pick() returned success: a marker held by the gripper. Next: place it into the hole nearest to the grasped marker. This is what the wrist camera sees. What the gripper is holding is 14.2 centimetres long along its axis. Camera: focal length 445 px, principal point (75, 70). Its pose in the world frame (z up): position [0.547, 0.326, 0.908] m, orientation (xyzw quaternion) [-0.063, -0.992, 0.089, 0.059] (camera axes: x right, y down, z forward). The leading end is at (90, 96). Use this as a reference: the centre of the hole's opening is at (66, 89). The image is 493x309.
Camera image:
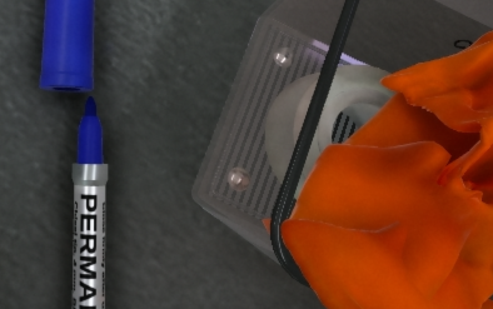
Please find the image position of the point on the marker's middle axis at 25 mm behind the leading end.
(89, 169)
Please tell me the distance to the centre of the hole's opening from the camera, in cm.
15.8 cm
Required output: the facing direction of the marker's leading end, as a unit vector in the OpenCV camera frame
[0.02, -0.98, 0.19]
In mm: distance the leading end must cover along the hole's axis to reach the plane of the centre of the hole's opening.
2.5 mm
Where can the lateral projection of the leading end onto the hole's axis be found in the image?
(66, 96)
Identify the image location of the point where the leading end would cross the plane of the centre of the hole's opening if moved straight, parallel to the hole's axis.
(90, 89)
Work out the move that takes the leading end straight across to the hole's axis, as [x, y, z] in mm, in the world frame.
[8.2, -1.5, -2.8]
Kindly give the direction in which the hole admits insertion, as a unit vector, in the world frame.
[-0.18, -0.98, 0.03]
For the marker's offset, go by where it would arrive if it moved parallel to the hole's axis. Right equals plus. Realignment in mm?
-8.6 mm
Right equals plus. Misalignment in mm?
8.6 mm
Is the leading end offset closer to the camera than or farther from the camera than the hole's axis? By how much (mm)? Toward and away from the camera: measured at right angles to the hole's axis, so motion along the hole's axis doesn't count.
Hard to tell from this view: probably between 5.0 mm closer and 10.0 mm farther. I'd look again from closer, or from another side.
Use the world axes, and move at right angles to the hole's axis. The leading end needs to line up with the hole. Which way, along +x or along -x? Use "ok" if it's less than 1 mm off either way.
+x
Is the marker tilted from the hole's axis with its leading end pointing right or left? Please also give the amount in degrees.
1° left
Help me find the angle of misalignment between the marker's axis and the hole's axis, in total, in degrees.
2
